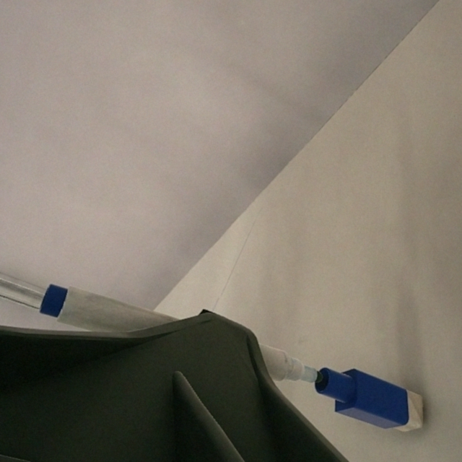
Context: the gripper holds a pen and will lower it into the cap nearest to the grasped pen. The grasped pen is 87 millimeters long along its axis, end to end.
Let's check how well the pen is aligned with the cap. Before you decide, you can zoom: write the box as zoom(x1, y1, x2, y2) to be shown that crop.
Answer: zoom(230, 320, 360, 450)
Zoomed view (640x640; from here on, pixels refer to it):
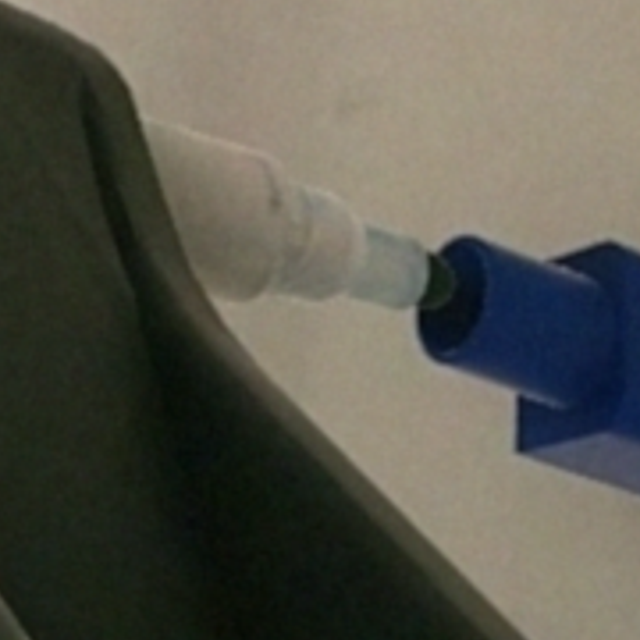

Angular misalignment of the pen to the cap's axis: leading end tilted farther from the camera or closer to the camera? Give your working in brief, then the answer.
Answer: If it were straight, the pen would be seen about 56° from end-on
It's seen about 52° from end-on
Its tail end leans 56 - 52 = 4° closer to the camera, so its leading end points farther from the camera
Answer: farther

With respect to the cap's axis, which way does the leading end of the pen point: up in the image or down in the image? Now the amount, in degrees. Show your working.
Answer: Leading end at (448, 285)
10 mm back along its center line: (323, 249)
If it were straight, that would be at (320, 238)
The difference has a component of 9.6 px down in the image
At about 16.35 px/mm, that's 9.6 / 16.35 = 0.6 mm
Its tail end leans asin(0.6 / 10) = 3° that way, so its leading end points up in the image
Answer: up, 3 deg

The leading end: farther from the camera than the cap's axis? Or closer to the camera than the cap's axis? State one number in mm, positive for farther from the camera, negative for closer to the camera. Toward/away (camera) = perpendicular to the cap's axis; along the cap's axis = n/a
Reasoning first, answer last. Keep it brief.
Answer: Leading end at (448, 285), cap at (452, 297)
Gap along the axis ≈ 5.9 mm
Pushed straight in, it lands at (522, 313)
Its miss has a component of 72.2 px closer to the camera
Scale that way ≈ 8.94 px/mm
Offset = 72.2 / 8.94 = 8.1 mm
Answer: -8.1
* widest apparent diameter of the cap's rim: 112 px
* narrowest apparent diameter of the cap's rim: 62 px
